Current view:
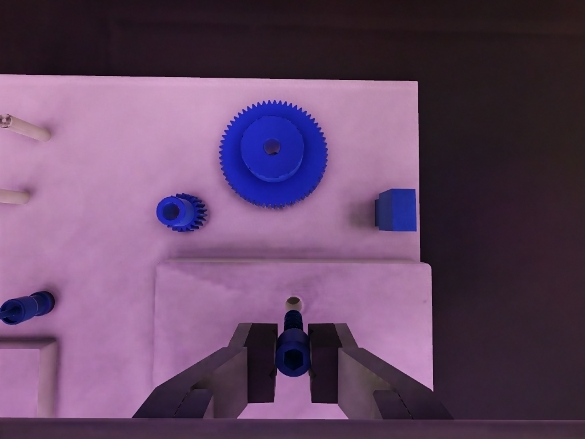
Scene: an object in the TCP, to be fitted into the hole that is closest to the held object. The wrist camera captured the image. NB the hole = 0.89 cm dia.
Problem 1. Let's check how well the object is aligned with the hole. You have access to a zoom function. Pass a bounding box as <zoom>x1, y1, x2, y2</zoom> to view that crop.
<zoom>270, 270, 380, 380</zoom>
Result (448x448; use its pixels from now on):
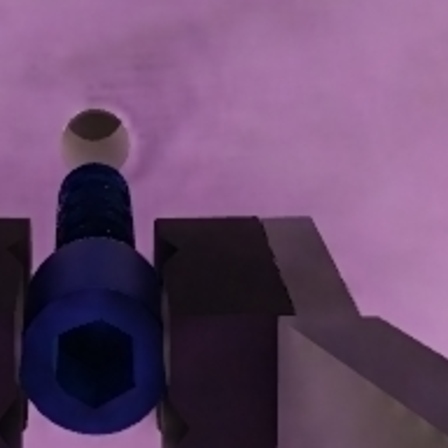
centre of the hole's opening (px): (95, 144)
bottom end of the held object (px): (94, 195)
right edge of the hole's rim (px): (129, 142)
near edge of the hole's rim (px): (93, 109)
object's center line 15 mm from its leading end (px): (93, 274)
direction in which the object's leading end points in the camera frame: [0.01, -0.04, 1.00]
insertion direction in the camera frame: [-0.01, 0.03, 1.00]
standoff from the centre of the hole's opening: 16.3 mm
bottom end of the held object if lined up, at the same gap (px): (97, 197)
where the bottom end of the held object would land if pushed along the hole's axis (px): (92, 142)
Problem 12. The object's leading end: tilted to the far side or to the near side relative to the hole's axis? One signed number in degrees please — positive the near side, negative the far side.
4.2
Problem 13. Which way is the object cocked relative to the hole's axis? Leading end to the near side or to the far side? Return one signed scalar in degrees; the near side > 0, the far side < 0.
4.2
